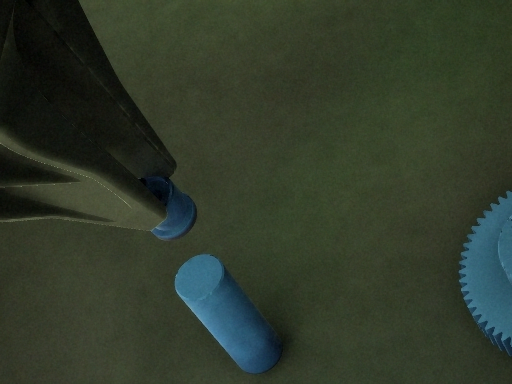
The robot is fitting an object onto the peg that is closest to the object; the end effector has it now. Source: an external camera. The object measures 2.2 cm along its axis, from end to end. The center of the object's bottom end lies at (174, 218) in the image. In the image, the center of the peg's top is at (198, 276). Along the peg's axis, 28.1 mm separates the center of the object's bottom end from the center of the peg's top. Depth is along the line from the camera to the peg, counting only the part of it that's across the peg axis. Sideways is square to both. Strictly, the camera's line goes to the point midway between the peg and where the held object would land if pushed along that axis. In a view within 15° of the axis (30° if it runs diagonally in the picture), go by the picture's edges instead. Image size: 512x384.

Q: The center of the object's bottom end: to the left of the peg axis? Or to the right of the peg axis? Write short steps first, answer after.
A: Leading end at (174, 218), peg at (198, 276)
Gap along the axis ≈ 28.1 mm
Pushed straight on, it lands at (214, 268)
Its miss has a component of 17.1 px right
Scale that way ≈ 3.4 px/mm
Offset = 17.1 / 3.4 = 5.0 mm
So: right

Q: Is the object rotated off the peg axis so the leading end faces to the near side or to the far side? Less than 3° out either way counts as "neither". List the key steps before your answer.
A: If it were straight, the object would be seen about 42° from end-on
It's seen about 36° from end-on
Its top leans 42 - 36 = 6° to the near side, so its leading end points to the far side
So: far side

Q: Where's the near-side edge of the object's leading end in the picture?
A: (187, 234)

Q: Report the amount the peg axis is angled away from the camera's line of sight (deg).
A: 40°

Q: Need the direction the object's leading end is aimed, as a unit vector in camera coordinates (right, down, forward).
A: [0.37, 0.43, 0.82]
